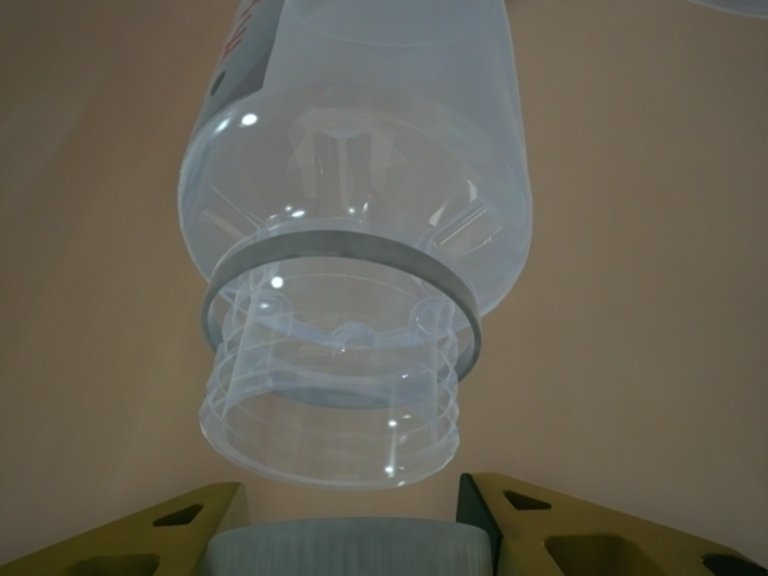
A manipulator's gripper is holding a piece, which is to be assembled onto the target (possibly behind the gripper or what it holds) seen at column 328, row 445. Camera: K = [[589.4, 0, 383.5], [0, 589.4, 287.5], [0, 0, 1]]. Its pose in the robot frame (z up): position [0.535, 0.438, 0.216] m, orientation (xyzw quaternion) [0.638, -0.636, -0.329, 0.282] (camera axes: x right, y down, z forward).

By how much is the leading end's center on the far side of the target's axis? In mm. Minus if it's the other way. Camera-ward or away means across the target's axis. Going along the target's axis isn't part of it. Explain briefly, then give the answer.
Leading end at (350, 542), target at (328, 445)
Gap along the axis ≈ 5.4 mm
Pushed straight on, it lands at (354, 499)
Its miss has a component of 50.7 px to the far side
Scale that way ≈ 3.07 px/mm
Offset = 50.7 / 3.07 = 16.5 mm
Answer: 16.5
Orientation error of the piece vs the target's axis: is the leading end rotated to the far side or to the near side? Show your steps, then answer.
If it were straight, the piece would be seen about 75° from end-on
It's seen about 82° from end-on
Its rear end leans 82 - 75 = 7° to the far side, so its leading end points to the near side
Answer: Near side
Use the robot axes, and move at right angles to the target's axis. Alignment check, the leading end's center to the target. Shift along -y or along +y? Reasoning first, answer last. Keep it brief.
Move right ≈ -3.8 mm, along [-0.12, -0.99, 0.00]
Move to the far side ≈ -16.5 mm, along [-0.99, 0.12, 0.00]
y: -3.8 × -0.99 + -16.5 × 0.12 = 1.8 mm
Answer: +y
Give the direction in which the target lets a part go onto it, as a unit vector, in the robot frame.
[0.00, 0.00, -1.00]
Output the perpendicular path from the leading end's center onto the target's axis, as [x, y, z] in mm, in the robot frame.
[16.9, 1.8, 0.0]
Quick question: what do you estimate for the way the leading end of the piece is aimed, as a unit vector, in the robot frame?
[0.13, 0.08, -0.99]
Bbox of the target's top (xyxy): [196, 380, 458, 492]
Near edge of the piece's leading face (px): (359, 516)
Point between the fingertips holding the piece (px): (350, 500)
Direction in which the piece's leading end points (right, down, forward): [-0.03, -0.86, 0.52]
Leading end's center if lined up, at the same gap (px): (322, 494)
